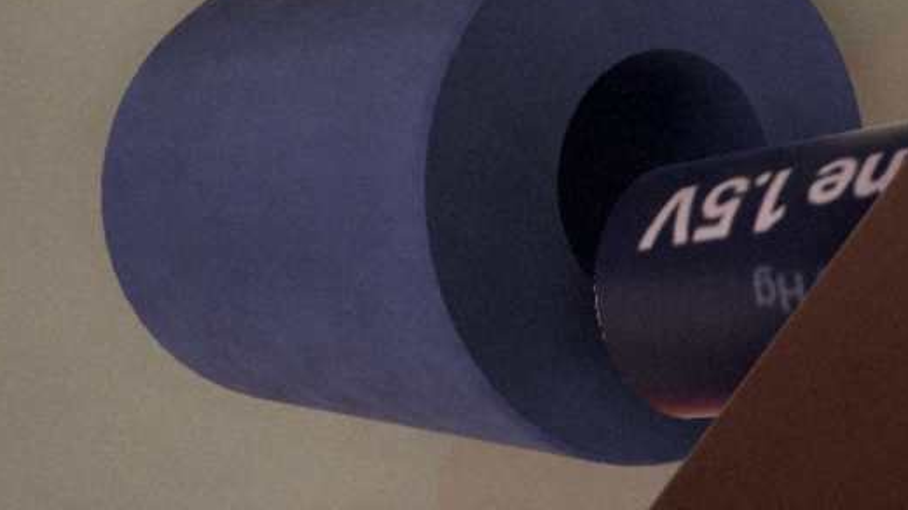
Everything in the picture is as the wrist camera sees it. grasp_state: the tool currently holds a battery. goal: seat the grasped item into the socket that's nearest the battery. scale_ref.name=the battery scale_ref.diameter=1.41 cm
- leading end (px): (678, 290)
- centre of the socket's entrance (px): (669, 181)
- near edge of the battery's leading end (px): (587, 289)
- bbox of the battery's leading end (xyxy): [587, 167, 760, 419]
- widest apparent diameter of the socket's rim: 267 px
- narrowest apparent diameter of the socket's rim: 212 px
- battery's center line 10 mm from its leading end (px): (816, 272)
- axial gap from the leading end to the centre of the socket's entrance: 7.9 mm
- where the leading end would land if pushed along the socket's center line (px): (597, 285)

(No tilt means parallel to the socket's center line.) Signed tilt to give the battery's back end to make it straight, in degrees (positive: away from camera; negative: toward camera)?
-9°

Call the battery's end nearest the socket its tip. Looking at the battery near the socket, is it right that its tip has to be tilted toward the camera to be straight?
No

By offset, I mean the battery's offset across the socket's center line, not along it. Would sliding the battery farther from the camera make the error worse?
No

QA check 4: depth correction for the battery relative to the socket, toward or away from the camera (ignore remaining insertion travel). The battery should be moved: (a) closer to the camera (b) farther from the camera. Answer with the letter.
b

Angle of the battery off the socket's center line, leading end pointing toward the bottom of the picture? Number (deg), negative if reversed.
8
